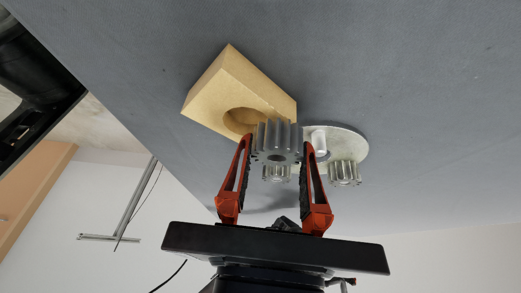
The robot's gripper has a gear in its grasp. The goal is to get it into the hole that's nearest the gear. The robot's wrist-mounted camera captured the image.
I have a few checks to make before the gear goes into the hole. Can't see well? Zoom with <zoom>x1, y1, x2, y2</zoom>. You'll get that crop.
<zoom>170, 40, 350, 220</zoom>
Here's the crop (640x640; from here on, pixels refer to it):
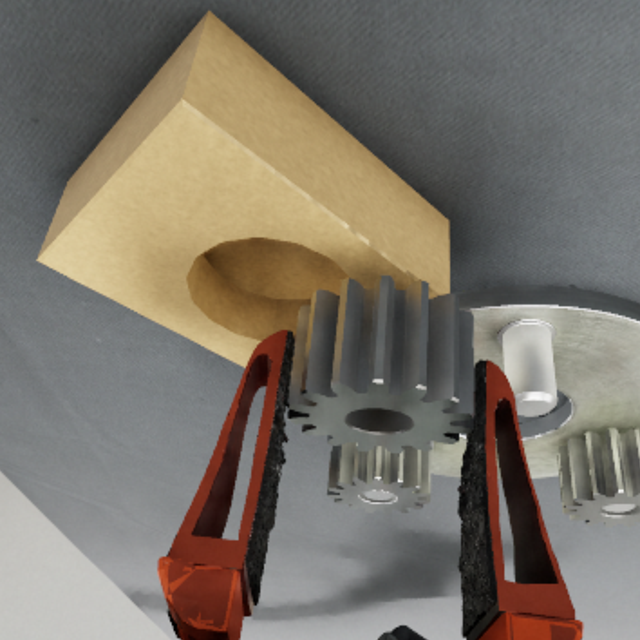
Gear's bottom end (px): [384, 324]
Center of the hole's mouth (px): [272, 296]
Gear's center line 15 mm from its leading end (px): [381, 380]
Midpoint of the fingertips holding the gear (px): [384, 346]
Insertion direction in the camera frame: [0.09, -0.87, 0.49]
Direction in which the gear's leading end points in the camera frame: [0.09, -0.90, 0.43]
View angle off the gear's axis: 60°
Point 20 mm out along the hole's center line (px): [261, 364]
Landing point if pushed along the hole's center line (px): [386, 301]
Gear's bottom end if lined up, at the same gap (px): [268, 319]
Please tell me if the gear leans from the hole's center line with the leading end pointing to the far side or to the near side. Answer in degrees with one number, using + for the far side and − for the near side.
-4
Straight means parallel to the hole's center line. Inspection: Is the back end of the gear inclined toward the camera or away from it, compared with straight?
The back end is inclined 4° away from the camera.
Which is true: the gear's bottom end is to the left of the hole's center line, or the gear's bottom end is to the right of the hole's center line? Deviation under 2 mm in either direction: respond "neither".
Right
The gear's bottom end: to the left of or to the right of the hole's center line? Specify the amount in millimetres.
Right, 28 mm
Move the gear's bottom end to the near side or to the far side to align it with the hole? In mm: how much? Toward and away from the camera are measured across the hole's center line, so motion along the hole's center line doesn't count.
Far side, 3 mm
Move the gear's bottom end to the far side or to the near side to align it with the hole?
Far side
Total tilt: 4°
